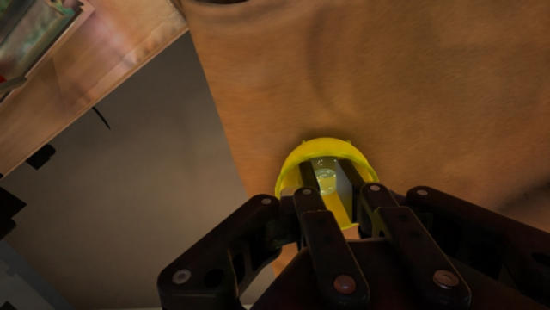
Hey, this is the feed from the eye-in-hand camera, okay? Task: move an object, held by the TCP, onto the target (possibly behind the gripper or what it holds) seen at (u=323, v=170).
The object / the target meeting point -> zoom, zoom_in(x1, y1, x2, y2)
zoom_in(280, 140, 380, 240)
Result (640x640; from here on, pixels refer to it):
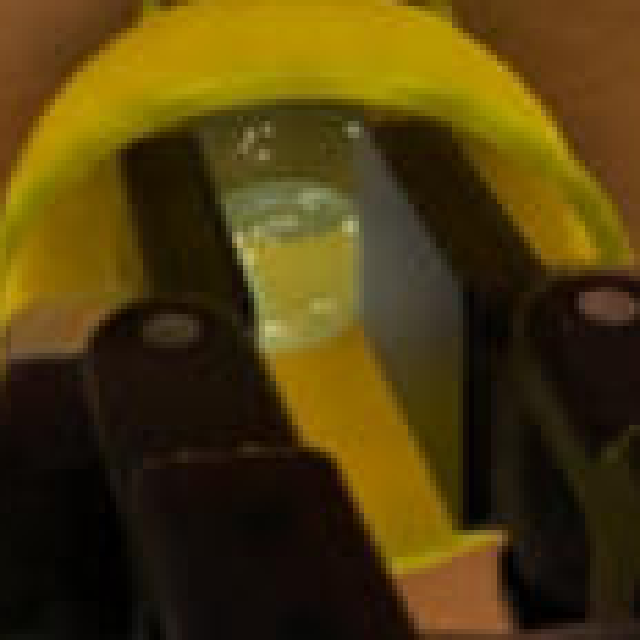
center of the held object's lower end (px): (270, 250)
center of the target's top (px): (280, 193)
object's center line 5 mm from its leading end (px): (279, 285)
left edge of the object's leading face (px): (168, 267)
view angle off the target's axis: 36°
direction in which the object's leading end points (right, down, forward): [-0.05, -0.59, 0.80]
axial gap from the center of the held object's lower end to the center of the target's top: 6 mm
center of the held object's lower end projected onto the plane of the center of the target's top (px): (267, 216)
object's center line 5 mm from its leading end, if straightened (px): (273, 282)

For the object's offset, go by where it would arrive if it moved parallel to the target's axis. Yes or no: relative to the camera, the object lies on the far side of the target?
Yes

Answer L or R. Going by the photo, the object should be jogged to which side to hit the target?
R

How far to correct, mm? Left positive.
-2 mm

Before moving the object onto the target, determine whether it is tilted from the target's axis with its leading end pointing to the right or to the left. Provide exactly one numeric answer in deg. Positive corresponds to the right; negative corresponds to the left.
-7

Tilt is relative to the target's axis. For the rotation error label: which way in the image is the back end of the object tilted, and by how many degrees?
Right, 7°

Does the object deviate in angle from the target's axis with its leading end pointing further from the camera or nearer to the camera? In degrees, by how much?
5° nearer

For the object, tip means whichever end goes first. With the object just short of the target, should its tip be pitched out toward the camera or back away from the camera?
Back away from the camera
